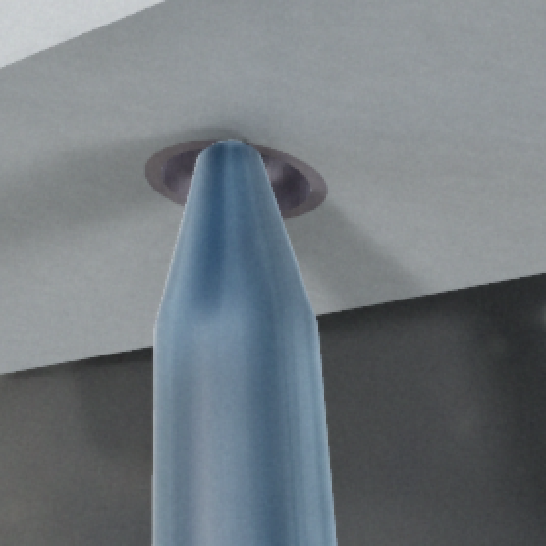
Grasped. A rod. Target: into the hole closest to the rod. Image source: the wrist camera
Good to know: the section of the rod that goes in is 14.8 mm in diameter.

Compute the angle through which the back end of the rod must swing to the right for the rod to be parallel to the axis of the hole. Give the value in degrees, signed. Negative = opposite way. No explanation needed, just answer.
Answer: -8
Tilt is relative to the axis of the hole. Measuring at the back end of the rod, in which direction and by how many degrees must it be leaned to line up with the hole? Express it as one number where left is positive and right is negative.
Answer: +8°
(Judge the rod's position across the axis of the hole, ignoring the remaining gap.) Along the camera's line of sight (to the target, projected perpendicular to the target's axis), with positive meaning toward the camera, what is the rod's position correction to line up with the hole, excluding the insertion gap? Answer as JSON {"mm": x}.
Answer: {"mm": -11.3}
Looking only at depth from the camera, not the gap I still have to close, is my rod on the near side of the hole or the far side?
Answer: It's on the near side.
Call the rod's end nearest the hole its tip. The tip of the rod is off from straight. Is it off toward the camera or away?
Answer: away
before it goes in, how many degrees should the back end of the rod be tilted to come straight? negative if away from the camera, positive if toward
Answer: -9°
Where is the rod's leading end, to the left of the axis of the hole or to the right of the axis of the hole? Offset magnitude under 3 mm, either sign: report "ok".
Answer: ok
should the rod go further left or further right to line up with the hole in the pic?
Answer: further right
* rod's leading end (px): [229, 152]
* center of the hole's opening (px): [235, 182]
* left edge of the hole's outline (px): [160, 172]
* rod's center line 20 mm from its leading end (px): [236, 339]
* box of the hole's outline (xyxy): [160, 148, 311, 214]
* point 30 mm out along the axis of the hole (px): [198, 473]
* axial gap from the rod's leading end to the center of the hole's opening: 1.9 mm
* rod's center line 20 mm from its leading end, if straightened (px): [202, 350]
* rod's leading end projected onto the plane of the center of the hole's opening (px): [231, 134]
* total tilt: 12°
